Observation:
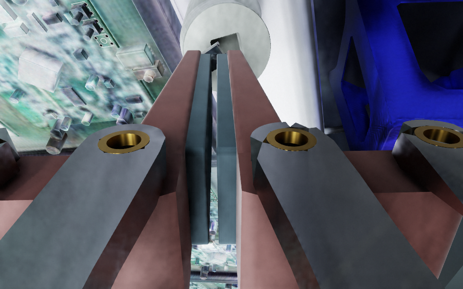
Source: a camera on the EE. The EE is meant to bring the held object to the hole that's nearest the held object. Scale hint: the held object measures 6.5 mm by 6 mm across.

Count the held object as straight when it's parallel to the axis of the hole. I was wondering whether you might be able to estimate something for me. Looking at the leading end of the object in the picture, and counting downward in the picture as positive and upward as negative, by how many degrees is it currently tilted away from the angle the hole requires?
-4°
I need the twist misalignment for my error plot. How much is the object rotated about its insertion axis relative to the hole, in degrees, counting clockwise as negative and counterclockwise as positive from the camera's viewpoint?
21°
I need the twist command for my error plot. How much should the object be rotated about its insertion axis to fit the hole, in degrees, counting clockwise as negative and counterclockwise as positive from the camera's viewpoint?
-21°
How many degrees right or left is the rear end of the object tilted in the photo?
9° left.
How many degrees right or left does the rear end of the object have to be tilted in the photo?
9° right.
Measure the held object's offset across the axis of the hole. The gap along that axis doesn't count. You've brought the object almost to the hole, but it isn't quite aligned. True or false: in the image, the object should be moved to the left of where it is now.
False
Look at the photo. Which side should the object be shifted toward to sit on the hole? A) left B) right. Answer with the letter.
B
